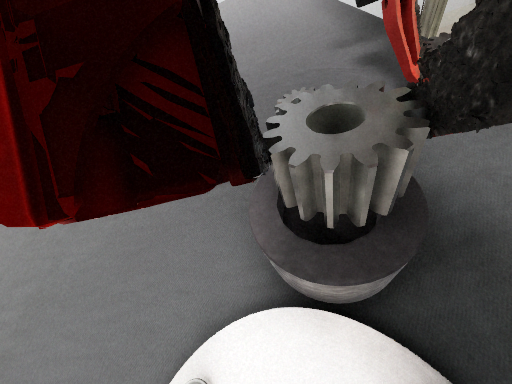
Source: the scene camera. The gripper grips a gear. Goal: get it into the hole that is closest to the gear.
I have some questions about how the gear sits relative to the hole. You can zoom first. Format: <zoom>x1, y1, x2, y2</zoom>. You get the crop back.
<zoom>170, 30, 440, 300</zoom>
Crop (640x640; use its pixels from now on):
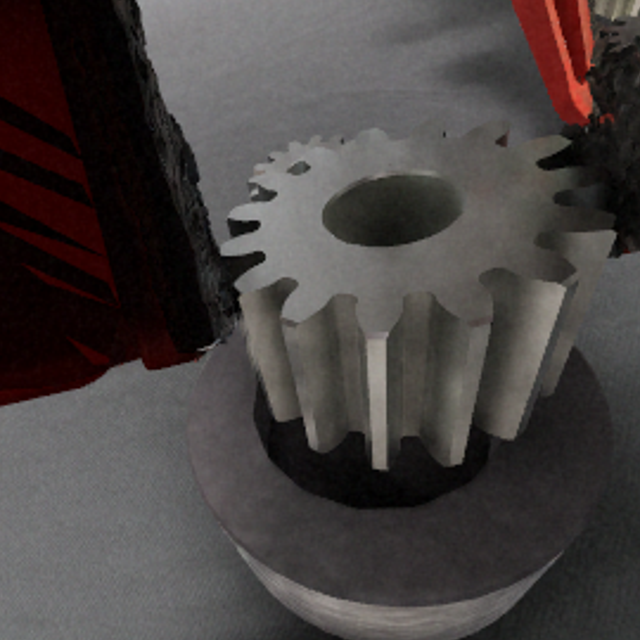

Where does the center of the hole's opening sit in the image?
(368, 396)

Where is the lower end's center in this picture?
(390, 351)

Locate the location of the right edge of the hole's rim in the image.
(505, 397)

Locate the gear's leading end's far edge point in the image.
(388, 265)

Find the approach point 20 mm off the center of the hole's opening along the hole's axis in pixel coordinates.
(366, 322)

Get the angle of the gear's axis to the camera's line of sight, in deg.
43

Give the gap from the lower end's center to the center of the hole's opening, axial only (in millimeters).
15.1

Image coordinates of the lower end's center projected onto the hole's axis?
(367, 343)

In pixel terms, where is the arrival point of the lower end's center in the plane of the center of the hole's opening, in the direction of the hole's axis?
(389, 404)

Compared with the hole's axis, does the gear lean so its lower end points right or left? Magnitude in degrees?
1° right

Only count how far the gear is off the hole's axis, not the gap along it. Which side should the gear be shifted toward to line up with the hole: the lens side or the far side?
the far side

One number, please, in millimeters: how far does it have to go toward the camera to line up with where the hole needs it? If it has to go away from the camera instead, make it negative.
-1.7 mm

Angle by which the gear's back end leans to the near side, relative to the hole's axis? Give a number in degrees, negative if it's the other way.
-3

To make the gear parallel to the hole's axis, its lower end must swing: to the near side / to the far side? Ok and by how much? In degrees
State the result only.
3° to the far side
